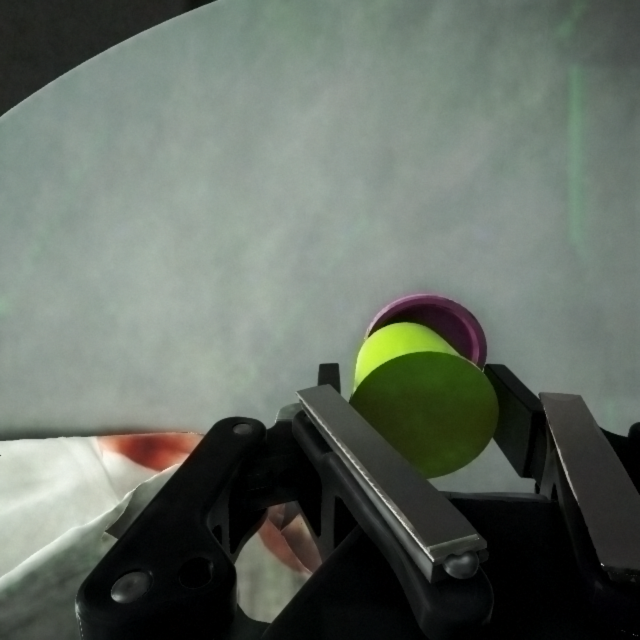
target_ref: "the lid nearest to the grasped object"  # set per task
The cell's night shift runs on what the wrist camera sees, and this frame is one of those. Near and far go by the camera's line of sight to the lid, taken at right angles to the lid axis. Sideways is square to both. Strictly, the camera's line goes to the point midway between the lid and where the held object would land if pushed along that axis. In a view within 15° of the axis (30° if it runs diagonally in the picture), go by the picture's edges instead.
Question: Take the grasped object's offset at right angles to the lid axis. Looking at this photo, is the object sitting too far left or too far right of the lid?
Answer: It's sitting too far left.
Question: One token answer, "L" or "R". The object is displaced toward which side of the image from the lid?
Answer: L
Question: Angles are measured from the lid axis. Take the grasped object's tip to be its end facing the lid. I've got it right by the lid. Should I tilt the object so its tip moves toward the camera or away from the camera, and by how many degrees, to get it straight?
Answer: Tip away from the camera, 7°
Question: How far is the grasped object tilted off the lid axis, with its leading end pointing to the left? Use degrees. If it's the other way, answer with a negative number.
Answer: 2
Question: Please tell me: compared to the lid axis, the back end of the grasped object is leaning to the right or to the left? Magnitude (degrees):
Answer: 2° right
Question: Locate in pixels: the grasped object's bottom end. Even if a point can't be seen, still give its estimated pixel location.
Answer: (402, 362)
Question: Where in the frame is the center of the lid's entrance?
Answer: (424, 352)
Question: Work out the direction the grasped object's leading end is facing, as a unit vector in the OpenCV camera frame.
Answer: [0.00, -0.28, 0.96]
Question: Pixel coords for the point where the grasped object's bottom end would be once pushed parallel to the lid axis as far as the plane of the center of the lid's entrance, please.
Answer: (401, 360)
